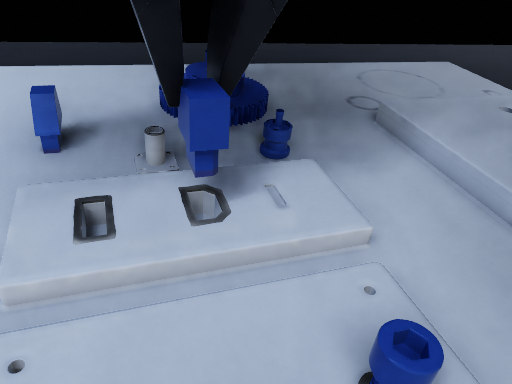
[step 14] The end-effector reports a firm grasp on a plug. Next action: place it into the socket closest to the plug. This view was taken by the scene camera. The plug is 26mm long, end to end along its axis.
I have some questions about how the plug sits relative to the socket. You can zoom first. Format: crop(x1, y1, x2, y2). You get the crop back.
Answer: crop(140, 80, 340, 280)
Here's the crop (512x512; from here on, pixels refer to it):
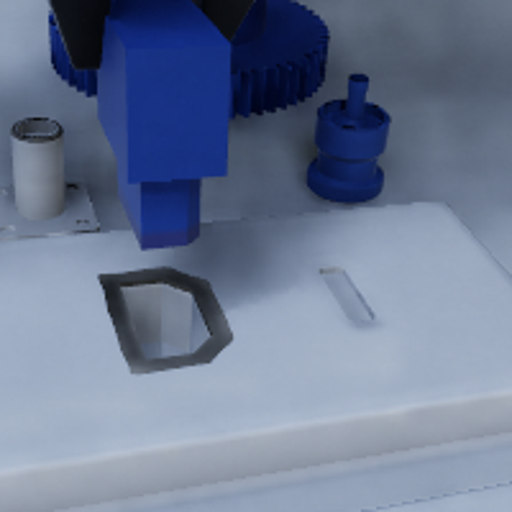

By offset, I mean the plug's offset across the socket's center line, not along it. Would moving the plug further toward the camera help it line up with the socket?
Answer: Yes

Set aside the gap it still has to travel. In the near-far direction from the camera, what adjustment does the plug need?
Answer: Move it nearer the camera.

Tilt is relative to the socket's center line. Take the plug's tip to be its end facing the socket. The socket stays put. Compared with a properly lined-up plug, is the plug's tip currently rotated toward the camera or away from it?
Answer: The tip is rotated 4° toward the camera.

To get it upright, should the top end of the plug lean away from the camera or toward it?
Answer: toward

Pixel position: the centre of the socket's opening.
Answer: [167, 315]

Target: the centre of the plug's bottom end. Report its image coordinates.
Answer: [158, 217]

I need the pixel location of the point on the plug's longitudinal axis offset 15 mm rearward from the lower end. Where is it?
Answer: [158, 110]

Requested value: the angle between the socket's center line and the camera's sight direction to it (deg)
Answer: 54

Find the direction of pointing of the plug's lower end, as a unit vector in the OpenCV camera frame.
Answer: [-0.06, 0.86, 0.50]

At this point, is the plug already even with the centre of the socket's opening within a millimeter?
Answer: No

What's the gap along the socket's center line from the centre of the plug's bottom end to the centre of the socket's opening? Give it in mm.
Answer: 14.8 mm

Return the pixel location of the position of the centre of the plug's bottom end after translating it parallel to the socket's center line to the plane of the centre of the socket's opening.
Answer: [156, 309]
